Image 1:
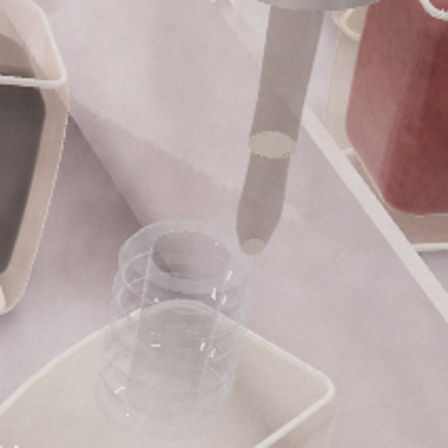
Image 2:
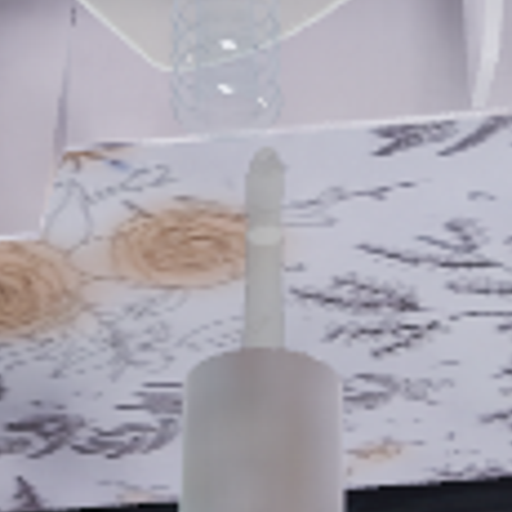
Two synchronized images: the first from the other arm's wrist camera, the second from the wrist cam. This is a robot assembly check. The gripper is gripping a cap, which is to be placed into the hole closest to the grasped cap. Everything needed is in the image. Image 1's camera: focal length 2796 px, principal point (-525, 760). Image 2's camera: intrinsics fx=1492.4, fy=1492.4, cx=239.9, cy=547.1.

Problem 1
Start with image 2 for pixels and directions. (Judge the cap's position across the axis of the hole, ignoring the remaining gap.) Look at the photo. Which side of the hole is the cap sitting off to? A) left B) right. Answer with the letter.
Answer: B
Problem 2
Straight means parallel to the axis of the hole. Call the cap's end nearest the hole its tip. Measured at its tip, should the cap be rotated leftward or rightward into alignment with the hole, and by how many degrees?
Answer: Leftward, 2°
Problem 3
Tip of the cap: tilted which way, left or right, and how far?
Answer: 2° to the right
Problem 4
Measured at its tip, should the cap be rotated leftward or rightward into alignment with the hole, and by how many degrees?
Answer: Leftward, 2°
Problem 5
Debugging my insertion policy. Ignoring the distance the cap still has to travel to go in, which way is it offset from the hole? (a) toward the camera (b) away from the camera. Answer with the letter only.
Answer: b
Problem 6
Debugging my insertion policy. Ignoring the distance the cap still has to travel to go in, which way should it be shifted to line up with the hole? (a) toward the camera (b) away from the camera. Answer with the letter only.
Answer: a
